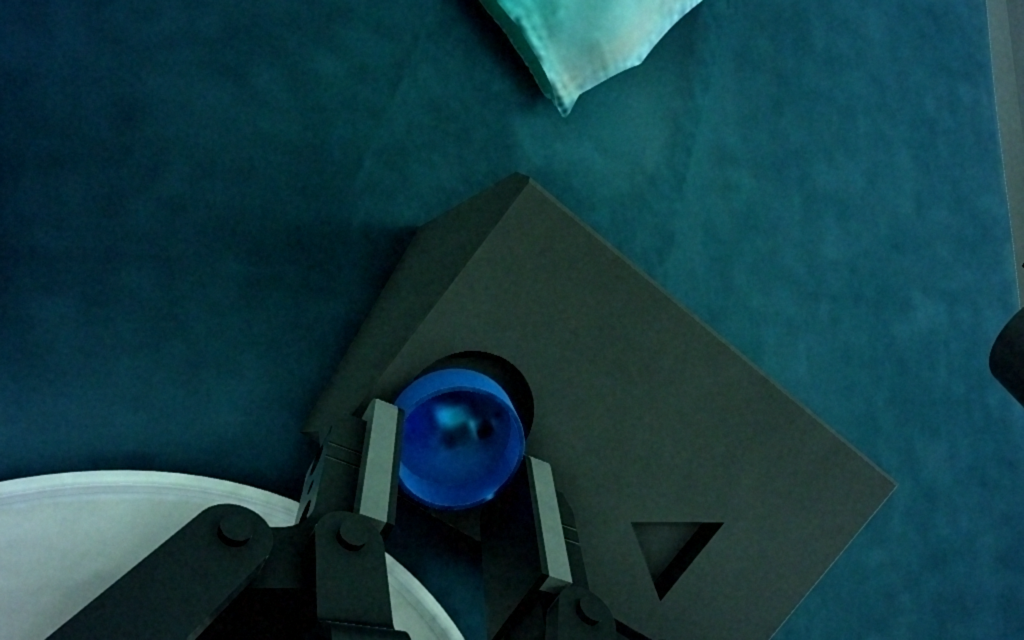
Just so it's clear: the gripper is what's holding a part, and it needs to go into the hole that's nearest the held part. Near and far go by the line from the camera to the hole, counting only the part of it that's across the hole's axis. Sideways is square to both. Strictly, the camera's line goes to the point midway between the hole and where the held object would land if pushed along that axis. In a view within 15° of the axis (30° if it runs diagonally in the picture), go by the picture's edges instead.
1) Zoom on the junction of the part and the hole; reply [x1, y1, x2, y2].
[330, 320, 610, 600]
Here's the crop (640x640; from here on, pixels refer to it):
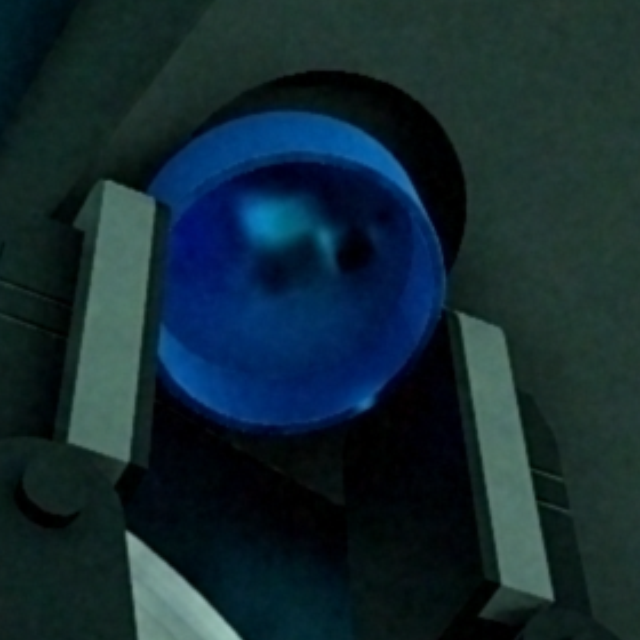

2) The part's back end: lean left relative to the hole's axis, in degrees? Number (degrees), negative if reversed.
4

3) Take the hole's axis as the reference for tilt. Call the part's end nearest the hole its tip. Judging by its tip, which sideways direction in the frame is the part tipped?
Right

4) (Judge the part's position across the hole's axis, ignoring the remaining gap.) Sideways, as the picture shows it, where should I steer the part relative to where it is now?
Further right

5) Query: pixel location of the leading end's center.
(278, 249)

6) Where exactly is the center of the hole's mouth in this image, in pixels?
(314, 221)

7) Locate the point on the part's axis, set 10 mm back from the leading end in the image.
(291, 292)

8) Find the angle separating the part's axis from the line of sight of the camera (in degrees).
26°

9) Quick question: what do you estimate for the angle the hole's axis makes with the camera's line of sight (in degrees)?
27°

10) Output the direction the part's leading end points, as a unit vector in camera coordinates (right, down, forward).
[-0.20, -0.29, 0.94]

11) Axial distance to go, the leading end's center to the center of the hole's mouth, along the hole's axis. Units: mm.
3 mm

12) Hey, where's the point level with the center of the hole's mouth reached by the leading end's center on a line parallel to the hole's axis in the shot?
(273, 238)
